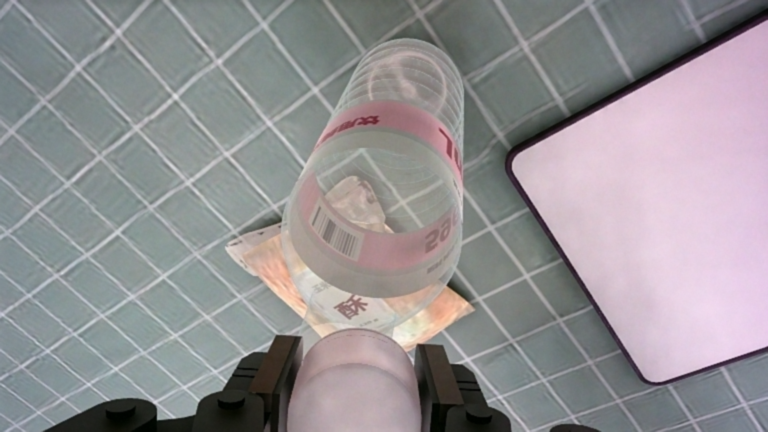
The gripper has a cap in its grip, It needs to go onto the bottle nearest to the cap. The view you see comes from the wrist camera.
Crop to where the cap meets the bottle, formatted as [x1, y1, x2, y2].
[240, 172, 500, 432]
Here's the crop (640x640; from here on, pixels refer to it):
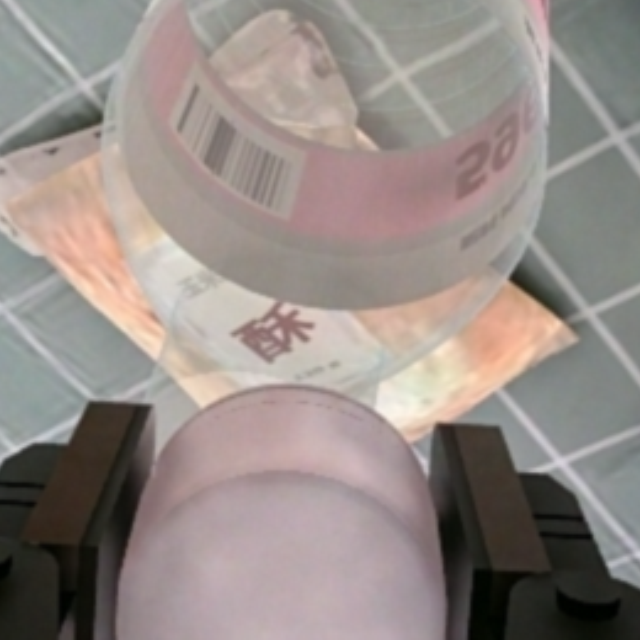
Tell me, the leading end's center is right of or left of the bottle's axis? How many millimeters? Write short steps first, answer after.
Leading end at [287, 519], bottle at [247, 461]
Gap along the axis ≈ 7.0 mm
Pushed straight on, it lands at [297, 471]
Its miss has a component of 51.5 px right
Scale that way ≈ 9.09 px/mm
Offset = 51.5 / 9.09 = 5.7 mm
So: 5.7 mm right
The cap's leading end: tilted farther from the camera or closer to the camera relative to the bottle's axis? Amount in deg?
22° farther
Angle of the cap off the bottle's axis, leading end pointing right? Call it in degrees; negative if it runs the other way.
-3
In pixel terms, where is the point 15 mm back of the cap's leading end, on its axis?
[282, 591]
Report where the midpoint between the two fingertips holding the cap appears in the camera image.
[288, 524]
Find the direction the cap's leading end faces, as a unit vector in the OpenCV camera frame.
[-0.02, -0.18, 0.98]
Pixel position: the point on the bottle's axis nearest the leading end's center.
[235, 509]
